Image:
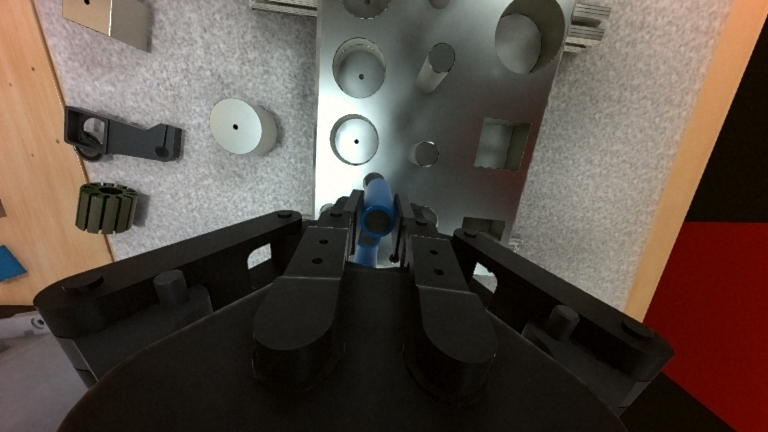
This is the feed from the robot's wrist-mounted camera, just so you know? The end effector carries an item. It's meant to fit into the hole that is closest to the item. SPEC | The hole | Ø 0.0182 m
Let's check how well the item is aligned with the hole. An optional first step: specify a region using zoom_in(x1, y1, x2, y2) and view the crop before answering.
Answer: zoom_in(350, 140, 450, 240)
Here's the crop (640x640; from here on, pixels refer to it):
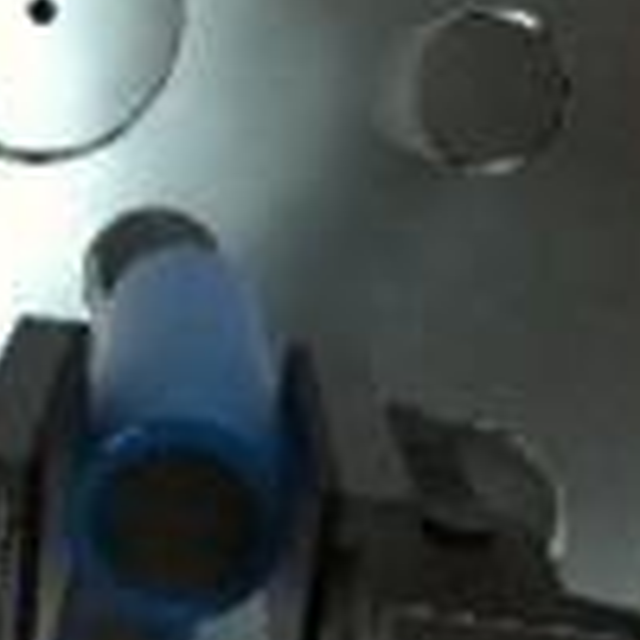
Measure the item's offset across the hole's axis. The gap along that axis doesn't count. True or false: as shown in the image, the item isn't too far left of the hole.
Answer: True
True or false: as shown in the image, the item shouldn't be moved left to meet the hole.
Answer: False
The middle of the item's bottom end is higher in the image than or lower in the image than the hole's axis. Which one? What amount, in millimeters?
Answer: lower, 2 mm
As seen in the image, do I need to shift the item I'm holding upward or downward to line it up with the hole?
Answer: upward
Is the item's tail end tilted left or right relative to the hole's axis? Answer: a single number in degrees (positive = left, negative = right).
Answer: -1
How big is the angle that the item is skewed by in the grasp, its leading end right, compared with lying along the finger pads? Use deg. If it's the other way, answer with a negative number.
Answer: 0
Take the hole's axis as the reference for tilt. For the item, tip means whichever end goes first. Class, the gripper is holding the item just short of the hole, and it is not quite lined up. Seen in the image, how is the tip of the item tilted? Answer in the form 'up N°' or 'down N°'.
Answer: up 6°
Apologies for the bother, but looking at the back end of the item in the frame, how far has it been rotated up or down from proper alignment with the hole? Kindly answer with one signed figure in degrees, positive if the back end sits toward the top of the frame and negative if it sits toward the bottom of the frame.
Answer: -6°
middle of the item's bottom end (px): [184, 318]
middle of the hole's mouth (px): [154, 280]
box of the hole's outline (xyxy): [84, 209, 225, 350]
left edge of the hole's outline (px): [84, 280]
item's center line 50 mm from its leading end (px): [179, 465]
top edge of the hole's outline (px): [154, 208]
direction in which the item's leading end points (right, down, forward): [-0.01, -0.36, 0.93]
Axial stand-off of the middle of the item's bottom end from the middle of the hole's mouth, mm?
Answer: Unclear from nearly end-on: about 3 to 23 mm. A look from the side would help.
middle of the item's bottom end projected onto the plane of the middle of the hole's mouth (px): [187, 296]
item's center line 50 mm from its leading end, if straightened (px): [173, 409]
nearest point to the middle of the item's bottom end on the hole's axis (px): [148, 301]
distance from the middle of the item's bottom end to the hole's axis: 5 mm
